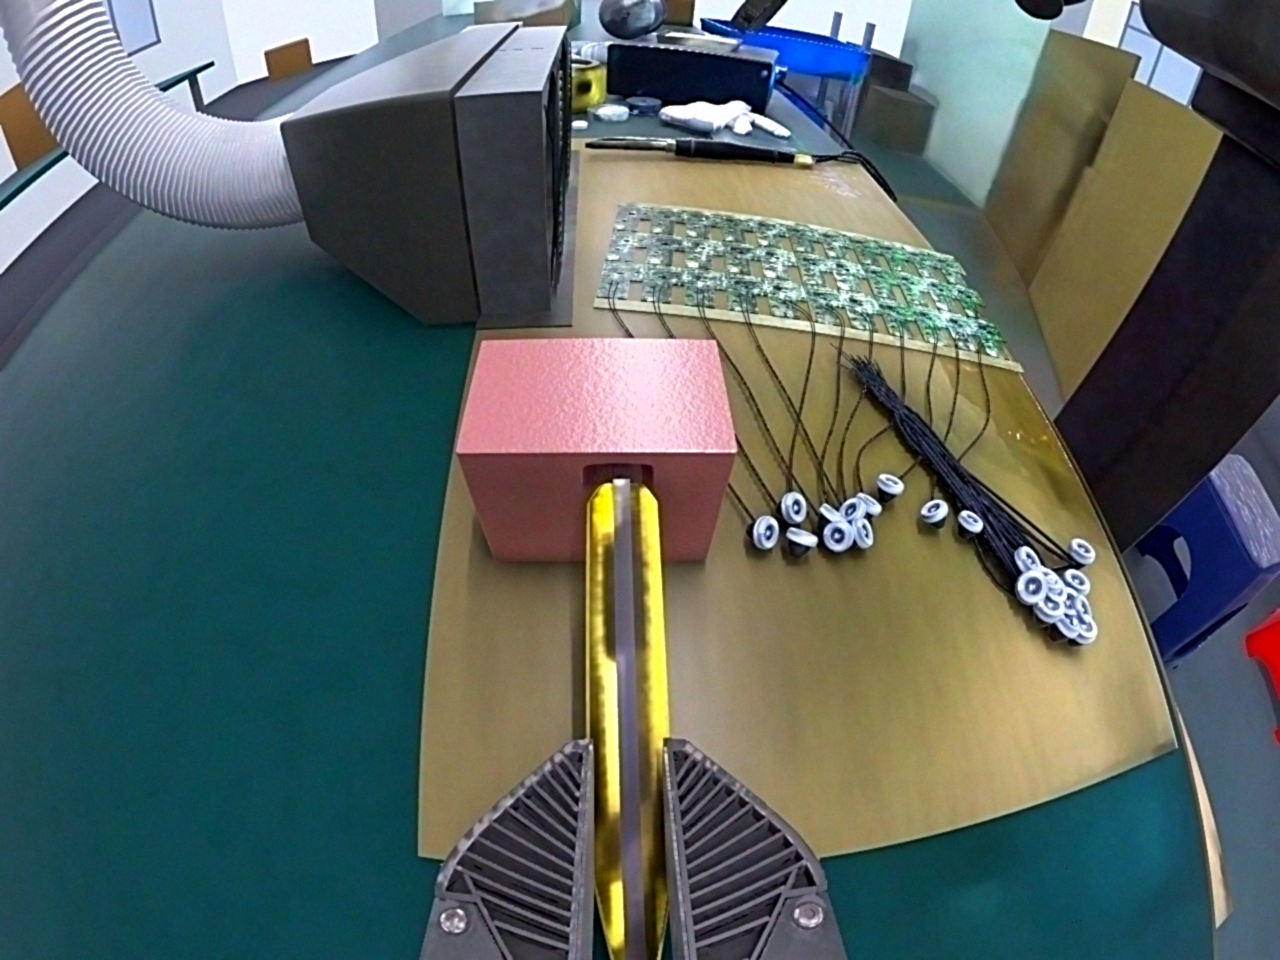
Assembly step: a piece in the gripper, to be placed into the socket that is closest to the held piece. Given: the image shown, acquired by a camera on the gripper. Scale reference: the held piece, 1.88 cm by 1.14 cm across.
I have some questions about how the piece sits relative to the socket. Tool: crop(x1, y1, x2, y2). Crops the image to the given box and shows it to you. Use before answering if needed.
crop(410, 390, 790, 770)
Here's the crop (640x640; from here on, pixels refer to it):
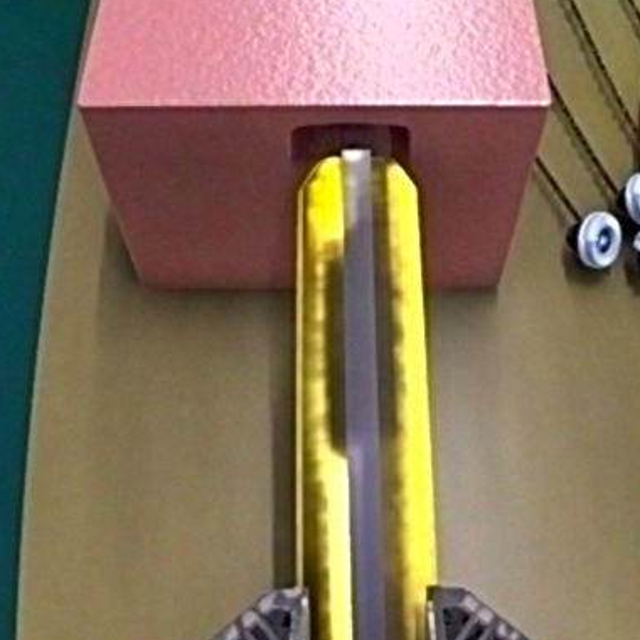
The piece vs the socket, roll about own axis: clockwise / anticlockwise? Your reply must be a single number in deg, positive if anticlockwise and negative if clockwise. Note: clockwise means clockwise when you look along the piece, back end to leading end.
2
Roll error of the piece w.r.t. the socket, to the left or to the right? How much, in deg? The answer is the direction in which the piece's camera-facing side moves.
left, 2 degrees
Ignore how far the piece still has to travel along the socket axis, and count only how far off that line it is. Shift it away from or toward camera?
Away
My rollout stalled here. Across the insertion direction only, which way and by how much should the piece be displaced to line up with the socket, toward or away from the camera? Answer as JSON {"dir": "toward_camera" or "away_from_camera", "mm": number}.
{"dir": "away_from_camera", "mm": 5.0}
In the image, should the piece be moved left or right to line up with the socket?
Left
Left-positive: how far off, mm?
-1.0 mm
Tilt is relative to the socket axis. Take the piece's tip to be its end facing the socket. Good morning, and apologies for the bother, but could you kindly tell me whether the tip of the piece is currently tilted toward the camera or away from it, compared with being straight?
Toward
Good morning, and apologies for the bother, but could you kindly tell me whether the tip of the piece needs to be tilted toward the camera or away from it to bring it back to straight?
Away
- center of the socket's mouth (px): (350, 148)
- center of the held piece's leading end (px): (357, 169)
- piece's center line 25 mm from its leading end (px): (360, 310)
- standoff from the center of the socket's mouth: 8.0 mm
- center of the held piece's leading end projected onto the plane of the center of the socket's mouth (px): (356, 131)
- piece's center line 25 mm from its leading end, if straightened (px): (359, 305)
